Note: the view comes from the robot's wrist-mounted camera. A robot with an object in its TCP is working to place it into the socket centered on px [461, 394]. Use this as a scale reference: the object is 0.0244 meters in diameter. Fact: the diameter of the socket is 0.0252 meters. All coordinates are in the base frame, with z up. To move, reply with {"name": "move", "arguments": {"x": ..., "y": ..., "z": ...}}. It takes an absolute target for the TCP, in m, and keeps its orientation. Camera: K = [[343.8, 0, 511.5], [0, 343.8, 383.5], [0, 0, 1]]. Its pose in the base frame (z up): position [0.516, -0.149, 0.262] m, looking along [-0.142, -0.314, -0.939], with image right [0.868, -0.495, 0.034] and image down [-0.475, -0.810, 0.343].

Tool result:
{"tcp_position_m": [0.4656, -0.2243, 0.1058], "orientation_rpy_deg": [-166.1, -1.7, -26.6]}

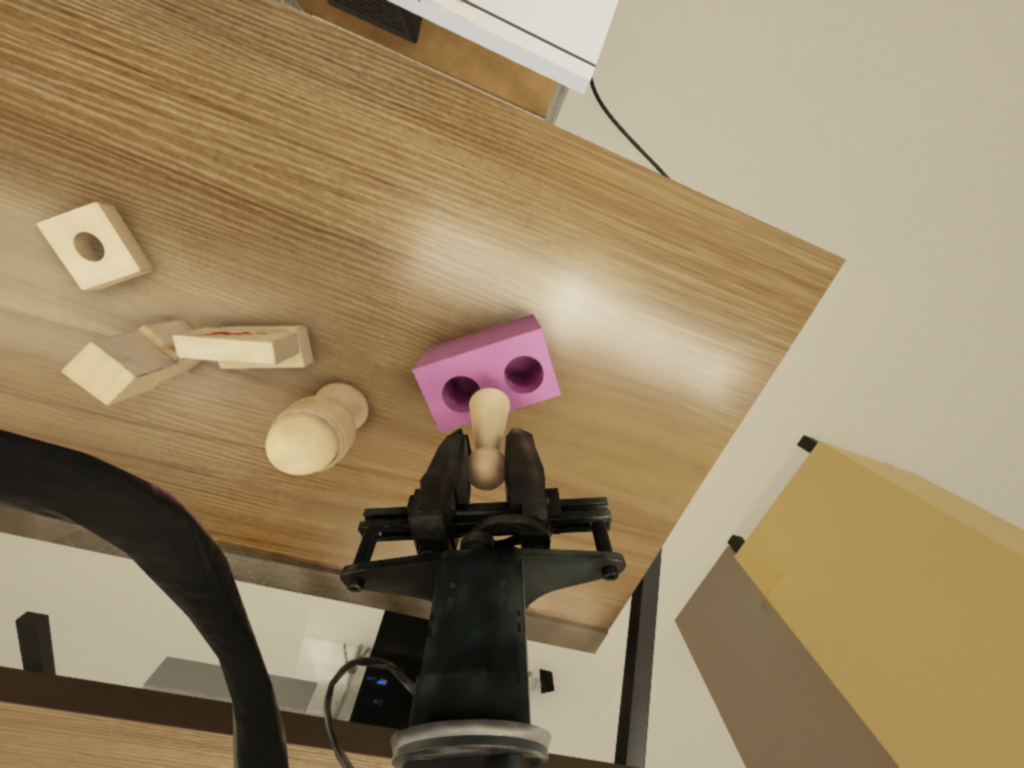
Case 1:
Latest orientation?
[-166.1, -1.7, -26.6]
